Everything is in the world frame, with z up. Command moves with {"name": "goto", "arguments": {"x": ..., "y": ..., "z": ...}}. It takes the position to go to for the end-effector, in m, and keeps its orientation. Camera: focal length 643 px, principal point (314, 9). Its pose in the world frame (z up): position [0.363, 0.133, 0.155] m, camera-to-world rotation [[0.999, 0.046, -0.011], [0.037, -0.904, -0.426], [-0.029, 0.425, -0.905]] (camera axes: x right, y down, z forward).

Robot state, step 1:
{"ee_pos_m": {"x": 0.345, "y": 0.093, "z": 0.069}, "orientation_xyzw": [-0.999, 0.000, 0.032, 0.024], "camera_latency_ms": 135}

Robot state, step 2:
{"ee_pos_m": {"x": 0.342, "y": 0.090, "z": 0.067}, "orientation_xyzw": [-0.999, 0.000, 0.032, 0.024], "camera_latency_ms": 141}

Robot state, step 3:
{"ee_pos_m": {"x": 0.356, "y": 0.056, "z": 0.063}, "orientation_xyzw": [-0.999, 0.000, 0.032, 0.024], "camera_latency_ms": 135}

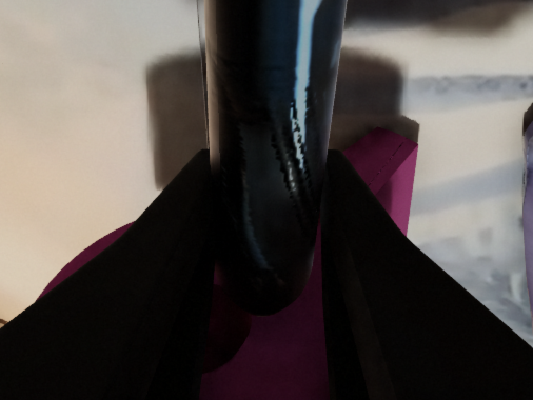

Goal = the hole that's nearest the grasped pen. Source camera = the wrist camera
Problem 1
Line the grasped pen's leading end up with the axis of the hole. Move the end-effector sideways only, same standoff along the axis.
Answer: {"name": "goto", "arguments": {"x": 0.344, "y": 0.056, "z": 0.064}}
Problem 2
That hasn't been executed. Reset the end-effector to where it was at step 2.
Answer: {"name": "goto", "arguments": {"x": 0.342, "y": 0.090, "z": 0.067}}
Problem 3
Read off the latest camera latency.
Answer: 135 ms
